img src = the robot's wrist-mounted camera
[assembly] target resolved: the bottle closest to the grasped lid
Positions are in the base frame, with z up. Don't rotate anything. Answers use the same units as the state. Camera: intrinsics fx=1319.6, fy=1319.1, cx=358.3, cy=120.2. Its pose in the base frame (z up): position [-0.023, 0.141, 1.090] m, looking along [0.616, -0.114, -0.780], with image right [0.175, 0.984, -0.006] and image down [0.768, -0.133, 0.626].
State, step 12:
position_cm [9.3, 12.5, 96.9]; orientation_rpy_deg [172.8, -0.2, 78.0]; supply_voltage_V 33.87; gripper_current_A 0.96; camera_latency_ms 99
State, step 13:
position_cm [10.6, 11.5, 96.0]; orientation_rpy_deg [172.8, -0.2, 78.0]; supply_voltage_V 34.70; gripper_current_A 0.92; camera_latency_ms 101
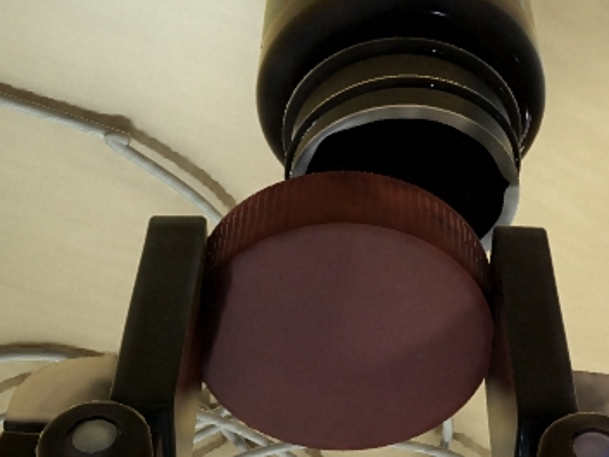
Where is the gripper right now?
[10.6, 11.5, 96.0]
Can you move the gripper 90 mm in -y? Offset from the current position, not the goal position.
[0.0, -9.0, 0.0]
